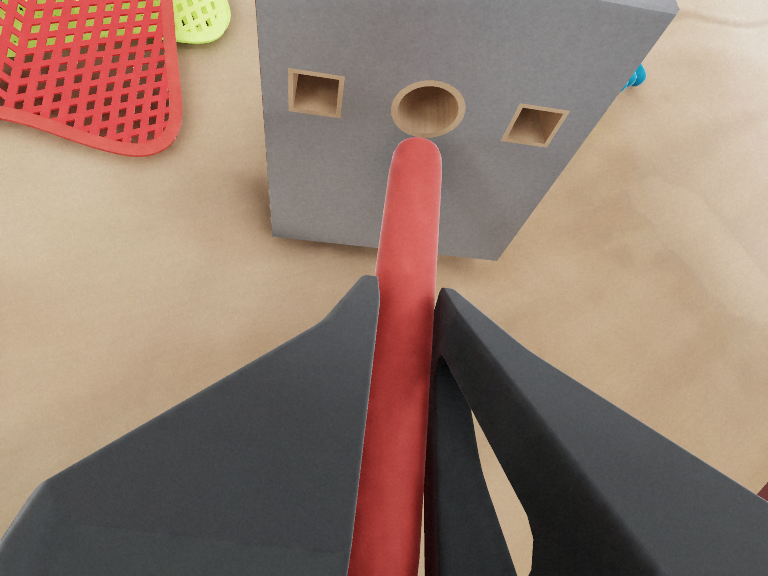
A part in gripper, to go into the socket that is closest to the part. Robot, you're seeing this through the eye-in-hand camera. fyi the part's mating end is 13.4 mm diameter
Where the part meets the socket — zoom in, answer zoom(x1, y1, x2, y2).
zoom(280, 70, 590, 380)
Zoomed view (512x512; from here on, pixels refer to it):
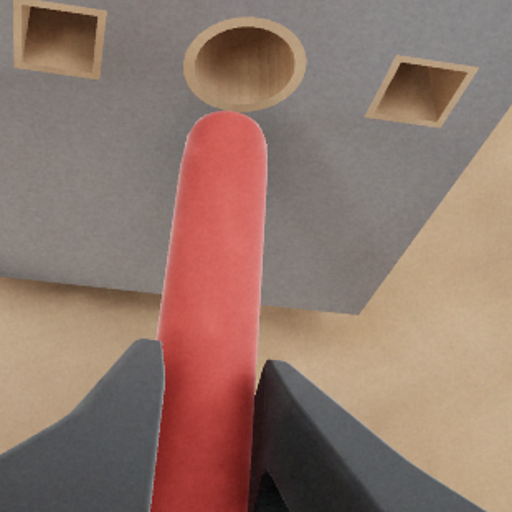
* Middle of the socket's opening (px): x=244, y=67
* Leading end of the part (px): x=227, y=136
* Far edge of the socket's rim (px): x=244, y=104
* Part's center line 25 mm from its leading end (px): x=214, y=268
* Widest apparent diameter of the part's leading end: 77 px
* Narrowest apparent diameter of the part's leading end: 55 px
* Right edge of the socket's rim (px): x=295, y=65
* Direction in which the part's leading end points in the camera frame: [0.10, -0.87, 0.47]
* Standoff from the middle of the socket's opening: 14.6 mm
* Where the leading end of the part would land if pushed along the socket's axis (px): x=226, y=67
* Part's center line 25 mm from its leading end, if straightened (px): x=227, y=271

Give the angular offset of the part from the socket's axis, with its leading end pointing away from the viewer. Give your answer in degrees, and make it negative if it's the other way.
2

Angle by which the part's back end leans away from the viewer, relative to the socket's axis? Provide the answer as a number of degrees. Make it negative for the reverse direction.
-2

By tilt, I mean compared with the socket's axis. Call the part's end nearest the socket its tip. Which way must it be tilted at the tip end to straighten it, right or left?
left

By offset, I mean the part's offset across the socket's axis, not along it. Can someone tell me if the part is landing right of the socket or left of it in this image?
It's landing left of it.
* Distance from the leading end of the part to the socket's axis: 2.9 mm
